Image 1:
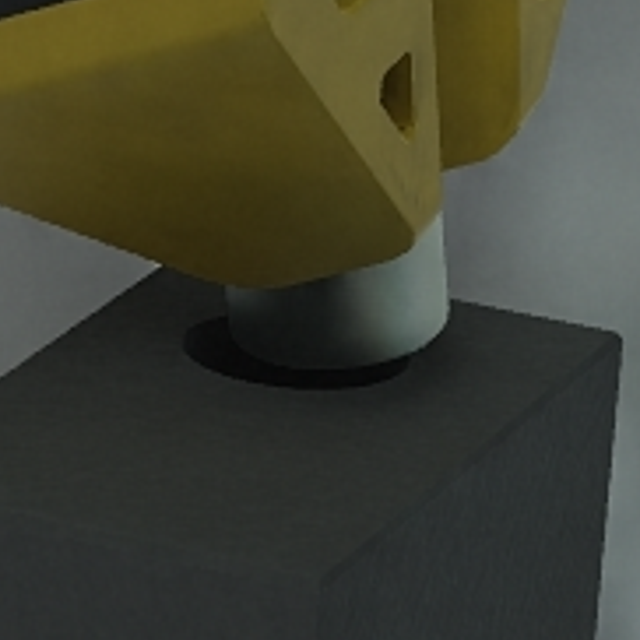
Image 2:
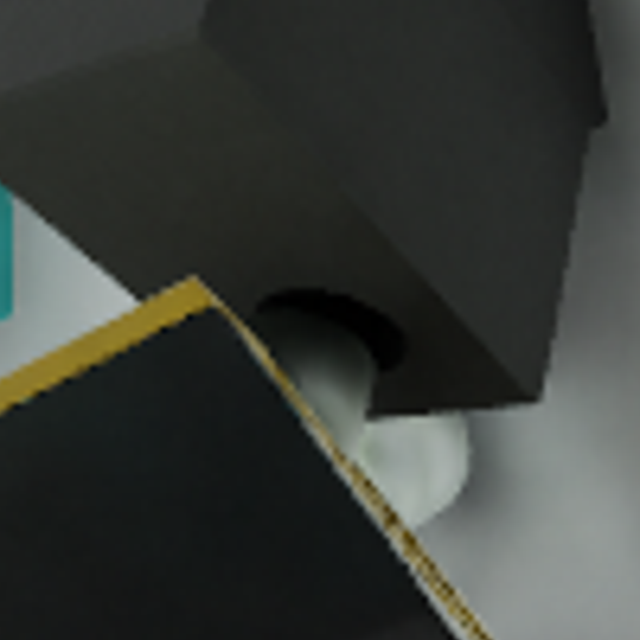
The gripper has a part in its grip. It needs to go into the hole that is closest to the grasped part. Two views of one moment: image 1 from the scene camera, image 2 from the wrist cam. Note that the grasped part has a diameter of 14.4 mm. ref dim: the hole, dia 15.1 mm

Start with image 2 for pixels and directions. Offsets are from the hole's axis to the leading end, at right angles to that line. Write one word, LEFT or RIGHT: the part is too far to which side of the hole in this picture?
LEFT
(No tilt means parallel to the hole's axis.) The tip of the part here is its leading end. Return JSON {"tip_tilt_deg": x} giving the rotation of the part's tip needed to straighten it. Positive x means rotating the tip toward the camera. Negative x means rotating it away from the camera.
{"tip_tilt_deg": 10}
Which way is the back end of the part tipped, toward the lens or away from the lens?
Toward the lens
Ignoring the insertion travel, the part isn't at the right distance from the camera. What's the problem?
It's too far from the camera.
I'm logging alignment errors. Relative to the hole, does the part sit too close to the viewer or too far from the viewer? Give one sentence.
It sits too far from the viewer.
